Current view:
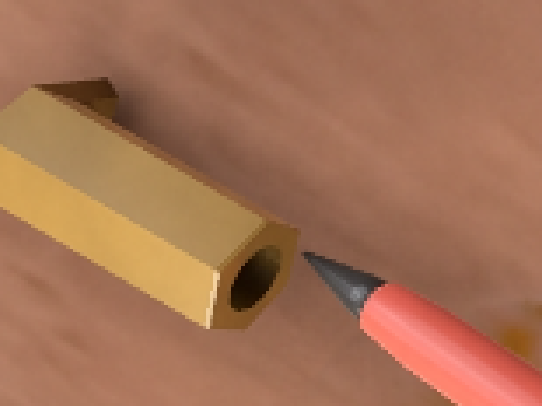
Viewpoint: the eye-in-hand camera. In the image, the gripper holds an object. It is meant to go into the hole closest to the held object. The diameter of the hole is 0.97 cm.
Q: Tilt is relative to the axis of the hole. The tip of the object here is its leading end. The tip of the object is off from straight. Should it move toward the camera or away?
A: toward
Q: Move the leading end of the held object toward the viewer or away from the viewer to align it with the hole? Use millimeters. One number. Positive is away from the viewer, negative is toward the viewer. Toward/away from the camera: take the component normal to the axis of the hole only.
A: -1.2
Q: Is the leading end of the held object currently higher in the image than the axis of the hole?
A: yes
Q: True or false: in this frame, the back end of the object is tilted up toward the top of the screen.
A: False
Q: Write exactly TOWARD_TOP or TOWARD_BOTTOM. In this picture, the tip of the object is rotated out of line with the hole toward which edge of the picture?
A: TOWARD_TOP
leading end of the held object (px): (303, 252)
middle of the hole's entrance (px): (256, 278)
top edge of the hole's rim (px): (277, 246)
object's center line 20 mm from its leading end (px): (416, 331)
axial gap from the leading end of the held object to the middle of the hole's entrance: 2.9 mm
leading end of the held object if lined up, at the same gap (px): (274, 289)
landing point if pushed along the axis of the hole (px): (285, 241)
